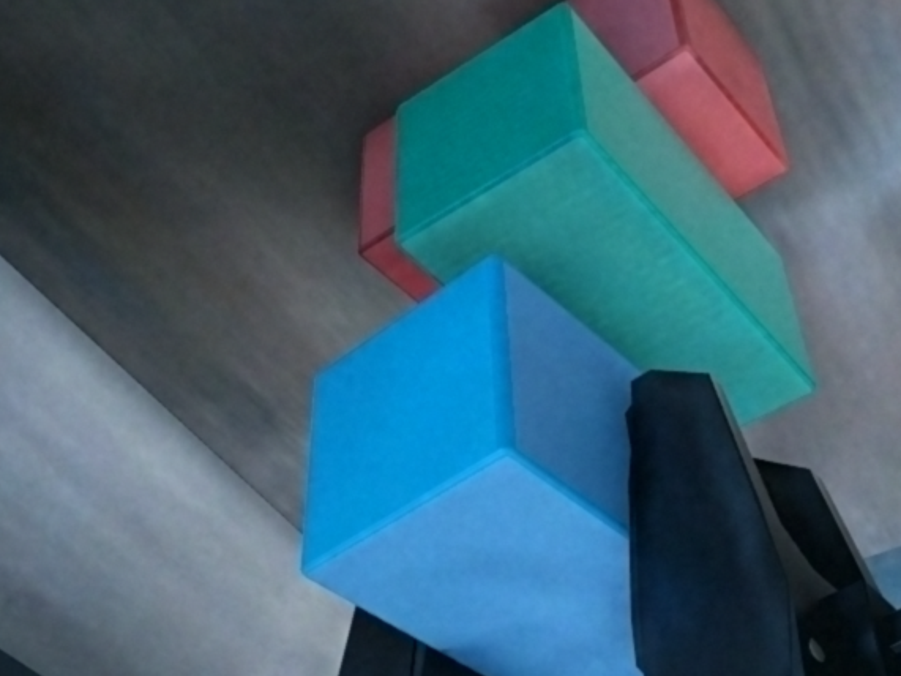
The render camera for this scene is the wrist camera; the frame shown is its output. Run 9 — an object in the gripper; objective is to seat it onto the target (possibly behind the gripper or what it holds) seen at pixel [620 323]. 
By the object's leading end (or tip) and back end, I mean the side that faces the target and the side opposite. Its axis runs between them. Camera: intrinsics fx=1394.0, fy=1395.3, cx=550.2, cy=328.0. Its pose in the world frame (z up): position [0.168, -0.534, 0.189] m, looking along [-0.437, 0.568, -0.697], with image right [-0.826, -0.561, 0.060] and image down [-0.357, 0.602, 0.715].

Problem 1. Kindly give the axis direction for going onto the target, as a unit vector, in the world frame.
[0.00, 0.00, -1.00]
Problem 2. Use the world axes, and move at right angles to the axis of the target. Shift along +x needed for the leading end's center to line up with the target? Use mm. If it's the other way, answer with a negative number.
-7.8
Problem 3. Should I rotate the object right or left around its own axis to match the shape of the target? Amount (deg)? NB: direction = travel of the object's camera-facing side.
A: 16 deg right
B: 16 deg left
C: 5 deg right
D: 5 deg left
C
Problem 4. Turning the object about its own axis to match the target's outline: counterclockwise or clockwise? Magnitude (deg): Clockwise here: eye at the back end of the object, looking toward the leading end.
5 deg clockwise
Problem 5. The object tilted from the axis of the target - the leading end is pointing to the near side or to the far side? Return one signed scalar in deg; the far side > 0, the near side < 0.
1
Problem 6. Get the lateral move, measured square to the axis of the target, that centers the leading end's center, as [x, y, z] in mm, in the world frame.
[-7.8, -2.7, 0.0]
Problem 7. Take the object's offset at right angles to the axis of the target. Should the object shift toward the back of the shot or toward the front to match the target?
Toward the back
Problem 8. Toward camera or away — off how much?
2.9 mm toward the camera.
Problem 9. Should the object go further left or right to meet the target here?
right
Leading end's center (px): (572, 440)
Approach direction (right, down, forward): [-0.06, -0.71, 0.70]
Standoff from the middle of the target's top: 21.7 mm
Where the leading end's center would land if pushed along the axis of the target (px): (561, 314)
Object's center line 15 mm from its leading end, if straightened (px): (582, 540)
